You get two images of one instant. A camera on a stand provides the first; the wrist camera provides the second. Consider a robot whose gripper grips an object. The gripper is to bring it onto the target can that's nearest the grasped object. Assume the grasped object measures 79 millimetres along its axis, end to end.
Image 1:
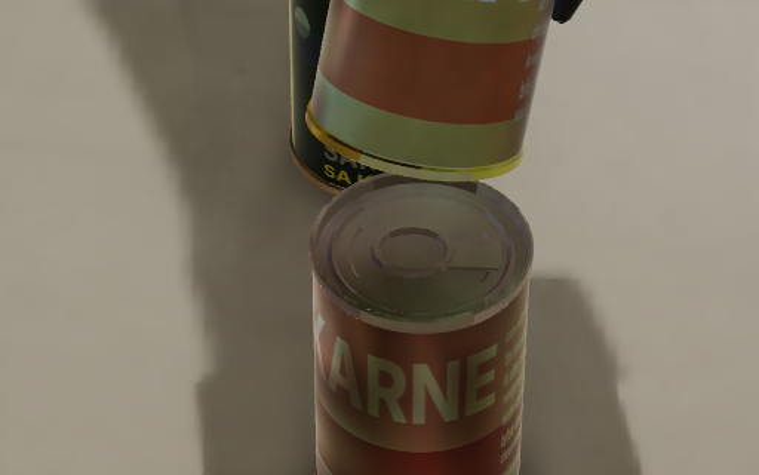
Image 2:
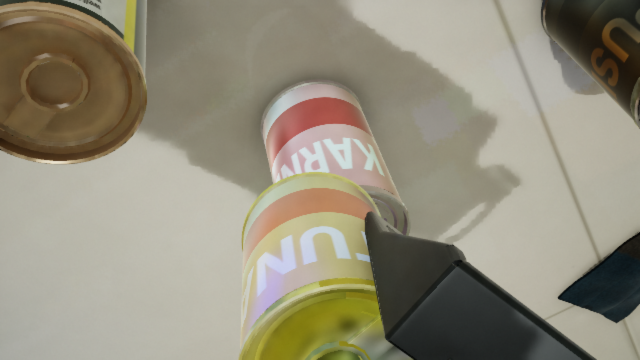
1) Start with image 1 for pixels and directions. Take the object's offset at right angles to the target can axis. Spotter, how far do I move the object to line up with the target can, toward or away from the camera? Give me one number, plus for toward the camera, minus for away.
+24.8 mm
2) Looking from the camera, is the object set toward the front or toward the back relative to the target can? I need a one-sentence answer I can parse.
It is set toward the back.
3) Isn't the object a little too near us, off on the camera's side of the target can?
No
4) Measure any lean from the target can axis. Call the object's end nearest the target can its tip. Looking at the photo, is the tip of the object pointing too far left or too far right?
It's pointing too far left.
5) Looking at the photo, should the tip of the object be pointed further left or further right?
It should be pointed further right.
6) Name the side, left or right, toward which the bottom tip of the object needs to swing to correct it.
right
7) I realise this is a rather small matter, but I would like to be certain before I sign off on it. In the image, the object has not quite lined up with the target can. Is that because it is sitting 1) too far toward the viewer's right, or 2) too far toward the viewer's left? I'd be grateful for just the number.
2
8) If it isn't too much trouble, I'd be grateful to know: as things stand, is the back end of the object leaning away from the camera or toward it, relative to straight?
Away
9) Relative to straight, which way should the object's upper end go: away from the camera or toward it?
Its upper end should go toward the camera.
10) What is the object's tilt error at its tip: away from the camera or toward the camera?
The tip is off by 19° toward the camera.
